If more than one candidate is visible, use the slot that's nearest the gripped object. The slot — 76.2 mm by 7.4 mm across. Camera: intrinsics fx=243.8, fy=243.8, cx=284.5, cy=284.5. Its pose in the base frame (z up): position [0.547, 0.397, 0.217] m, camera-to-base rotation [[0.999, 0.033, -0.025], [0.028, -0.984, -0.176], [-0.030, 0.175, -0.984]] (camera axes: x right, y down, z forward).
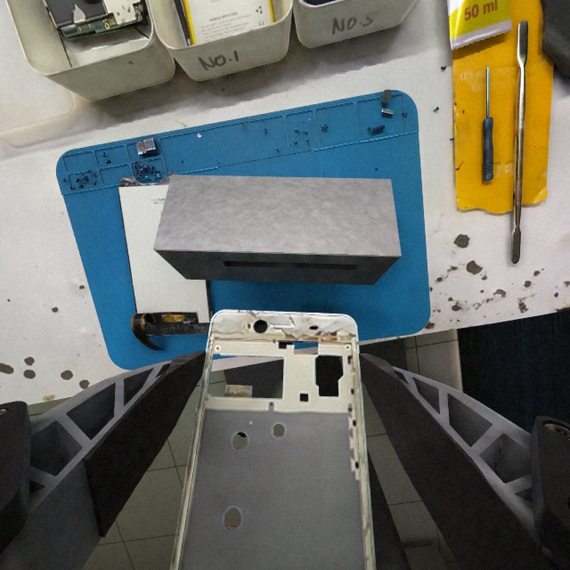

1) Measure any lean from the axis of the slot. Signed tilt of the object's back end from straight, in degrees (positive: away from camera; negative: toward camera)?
-4°
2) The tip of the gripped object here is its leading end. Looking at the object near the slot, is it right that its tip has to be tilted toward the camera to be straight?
Yes
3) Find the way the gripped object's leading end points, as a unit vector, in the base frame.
[0.00, 0.83, -0.55]
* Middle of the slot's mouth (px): x=290, y=265
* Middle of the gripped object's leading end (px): x=284, y=312
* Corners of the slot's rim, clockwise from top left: x=221, y=260, x=360, y=264, x=357, y=270, x=225, y=266
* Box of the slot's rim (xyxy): [221, 260, 360, 270]
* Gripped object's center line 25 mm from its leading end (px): x=282, y=362
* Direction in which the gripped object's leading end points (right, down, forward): [0.04, -0.92, 0.40]
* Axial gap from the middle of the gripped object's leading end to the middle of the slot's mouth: 2.7 cm
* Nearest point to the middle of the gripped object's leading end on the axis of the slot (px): x=289, y=312
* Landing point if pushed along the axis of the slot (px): x=286, y=265
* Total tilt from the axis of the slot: 4 deg
